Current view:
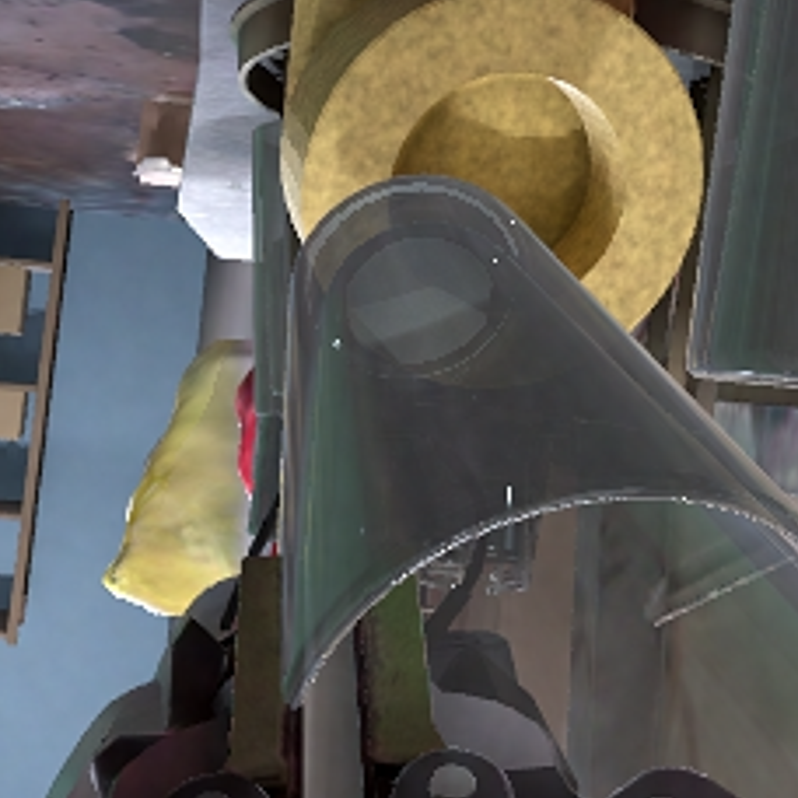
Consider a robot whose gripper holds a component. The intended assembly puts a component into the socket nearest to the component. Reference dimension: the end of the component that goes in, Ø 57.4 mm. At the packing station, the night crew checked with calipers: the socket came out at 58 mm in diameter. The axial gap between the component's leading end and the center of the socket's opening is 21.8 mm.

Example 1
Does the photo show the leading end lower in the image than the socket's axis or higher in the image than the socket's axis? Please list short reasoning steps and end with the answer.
Leading end at (413,288), socket at (509,195)
Gap along the axis ≈ 21.8 mm
Pushed straight in, it lands at (393,257)
Its miss has a component of 55.9 px toward the bottom of the picture
Scale that way ≈ 4.1 px/mm
Offset = 55.9 / 4.1 = 13.6 mm
=> Lower
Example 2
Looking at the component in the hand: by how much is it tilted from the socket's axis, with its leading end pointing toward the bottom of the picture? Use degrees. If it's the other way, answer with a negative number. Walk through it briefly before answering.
Leading end at (413,288)
50 mm back along its center line: (461,415)
If it were straight, that would be at (475,381)
The difference has a component of 34.1 px toward the bottom of the picture
At about 5.29 px/mm, that's 34.1 / 5.29 = 6.4 mm
Its back end leans asin(6.4 / 50) = 7° that way, so its leading end points toward the top of the picture
=> -7
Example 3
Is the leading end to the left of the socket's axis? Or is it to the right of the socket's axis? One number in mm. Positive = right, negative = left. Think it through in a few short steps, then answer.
Leading end at (413,288), socket at (509,195)
Gap along the axis ≈ 21.8 mm
Pushed straight in, it lands at (393,257)
Its miss has a component of 115.1 px left
Scale that way ≈ 4.14 px/mm
Offset = 115.1 / 4.14 = 27.8 mm
=> -27.8
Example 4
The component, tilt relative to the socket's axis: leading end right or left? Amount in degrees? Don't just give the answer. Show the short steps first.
Leading end at (413,288)
50 mm back along its center line: (461,415)
If it were straight, that would be at (475,381)
The difference has a component of 12.8 px left
At about 5.59 px/mm, that's 12.8 / 5.59 = 2.3 mm
Its back end leans asin(2.3 / 50) = 3° that way, so its leading end points right
=> Right, 3 degrees
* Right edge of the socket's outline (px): (626,190)
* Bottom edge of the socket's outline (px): (505,312)
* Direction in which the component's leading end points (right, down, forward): [-0.14, -0.39, 0.91]
